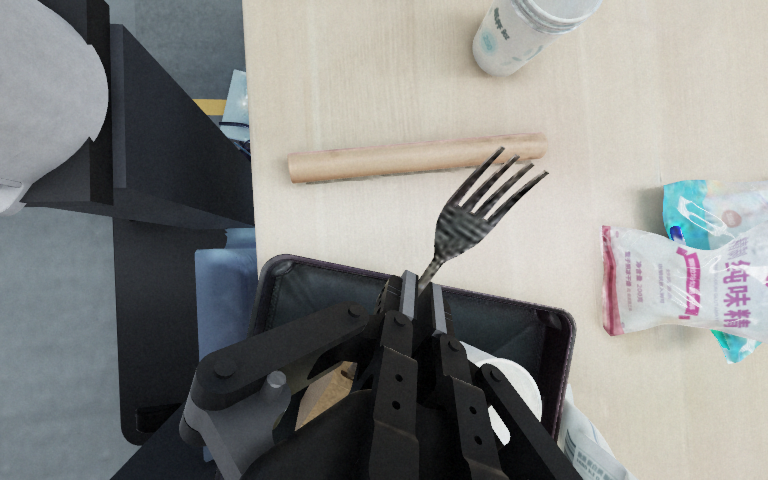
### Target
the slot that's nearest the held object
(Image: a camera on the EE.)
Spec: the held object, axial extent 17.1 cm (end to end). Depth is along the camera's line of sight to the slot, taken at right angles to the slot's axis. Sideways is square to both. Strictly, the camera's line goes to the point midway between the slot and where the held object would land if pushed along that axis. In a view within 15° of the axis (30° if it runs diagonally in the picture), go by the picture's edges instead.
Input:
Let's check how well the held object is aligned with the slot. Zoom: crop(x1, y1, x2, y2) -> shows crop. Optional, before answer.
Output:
crop(310, 340, 410, 440)
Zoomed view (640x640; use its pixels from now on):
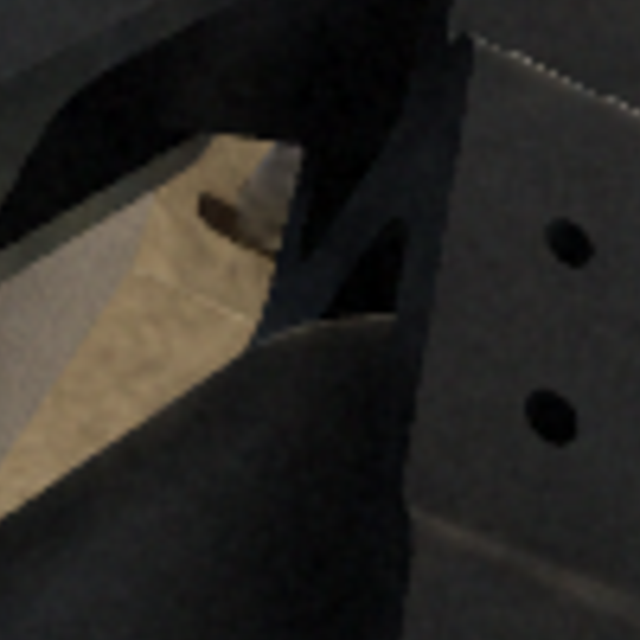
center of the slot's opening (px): [247, 231]
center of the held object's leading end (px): [261, 240]
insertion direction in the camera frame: [-0.48, 0.80, 0.36]
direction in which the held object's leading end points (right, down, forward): [-0.43, 0.72, 0.55]
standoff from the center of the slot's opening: 2 mm
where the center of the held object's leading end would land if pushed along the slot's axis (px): [252, 253]
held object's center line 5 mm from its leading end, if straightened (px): [283, 208]

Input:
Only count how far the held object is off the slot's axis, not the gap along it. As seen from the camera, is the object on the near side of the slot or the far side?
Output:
near

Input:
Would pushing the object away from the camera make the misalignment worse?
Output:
No

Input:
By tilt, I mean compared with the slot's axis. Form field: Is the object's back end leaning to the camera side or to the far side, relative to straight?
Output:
The back end leans 12° to the camera side.

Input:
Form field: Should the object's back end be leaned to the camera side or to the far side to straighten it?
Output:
The back end should be leaned 12° to the far side.
